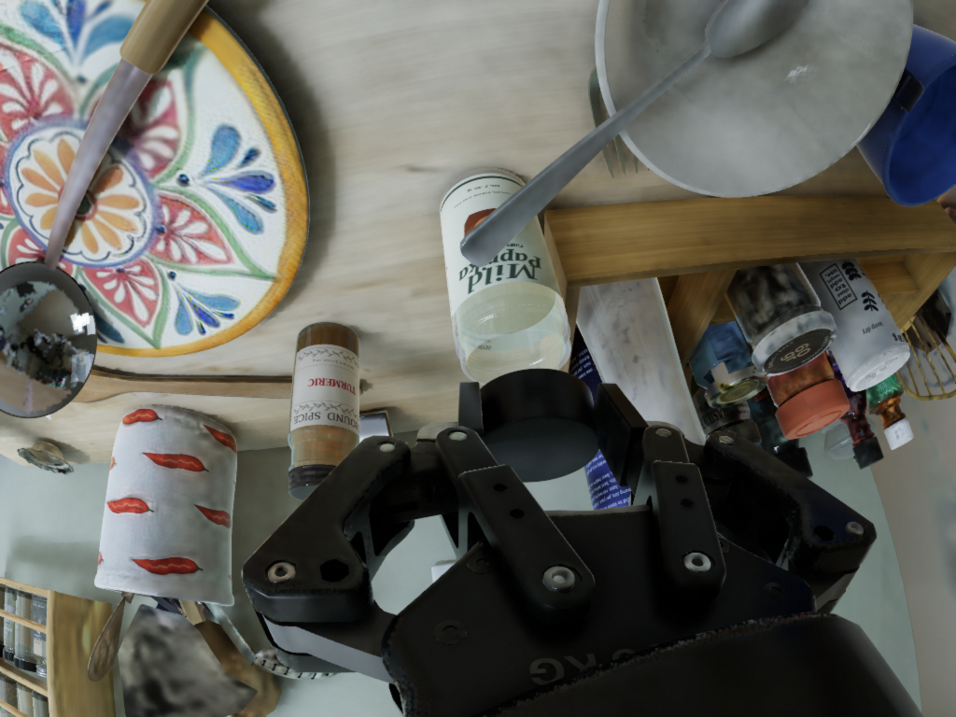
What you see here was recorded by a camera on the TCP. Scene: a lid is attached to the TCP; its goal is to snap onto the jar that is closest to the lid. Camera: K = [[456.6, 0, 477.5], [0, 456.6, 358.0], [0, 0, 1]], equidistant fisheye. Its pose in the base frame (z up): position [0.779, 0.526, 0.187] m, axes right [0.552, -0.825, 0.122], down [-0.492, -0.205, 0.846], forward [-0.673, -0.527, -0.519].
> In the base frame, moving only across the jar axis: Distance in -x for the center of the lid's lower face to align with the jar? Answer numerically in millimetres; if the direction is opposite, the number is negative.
-7.1
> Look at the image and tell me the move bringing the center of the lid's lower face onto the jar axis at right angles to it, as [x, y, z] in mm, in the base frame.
[7.1, 9.6, 0.0]
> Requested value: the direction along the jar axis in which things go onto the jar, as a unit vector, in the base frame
[0.00, 0.00, -1.00]
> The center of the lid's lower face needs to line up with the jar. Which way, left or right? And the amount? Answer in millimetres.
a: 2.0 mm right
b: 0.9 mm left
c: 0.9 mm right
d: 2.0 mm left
d
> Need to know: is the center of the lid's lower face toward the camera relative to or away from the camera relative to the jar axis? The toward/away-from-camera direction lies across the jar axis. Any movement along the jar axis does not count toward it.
Away
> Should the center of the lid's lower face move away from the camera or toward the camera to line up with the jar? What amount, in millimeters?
Toward, 11.8 mm
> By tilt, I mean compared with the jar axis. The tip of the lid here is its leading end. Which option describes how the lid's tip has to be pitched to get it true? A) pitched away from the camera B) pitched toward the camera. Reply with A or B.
B
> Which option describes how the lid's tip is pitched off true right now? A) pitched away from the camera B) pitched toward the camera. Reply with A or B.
A
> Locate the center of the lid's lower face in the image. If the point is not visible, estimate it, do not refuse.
(531, 408)
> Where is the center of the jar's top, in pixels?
(517, 360)
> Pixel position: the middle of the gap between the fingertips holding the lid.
(536, 404)
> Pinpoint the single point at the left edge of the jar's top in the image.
(461, 371)
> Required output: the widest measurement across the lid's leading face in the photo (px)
123 px
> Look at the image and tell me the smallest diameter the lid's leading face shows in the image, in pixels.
72 px
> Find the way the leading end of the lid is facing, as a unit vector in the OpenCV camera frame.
[-0.02, -0.74, 0.67]
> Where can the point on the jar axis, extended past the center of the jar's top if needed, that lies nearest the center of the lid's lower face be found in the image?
(524, 396)
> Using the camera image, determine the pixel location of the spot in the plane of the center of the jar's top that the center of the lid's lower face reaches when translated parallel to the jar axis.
(524, 374)
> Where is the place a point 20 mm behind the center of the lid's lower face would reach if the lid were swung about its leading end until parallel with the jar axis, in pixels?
(540, 455)
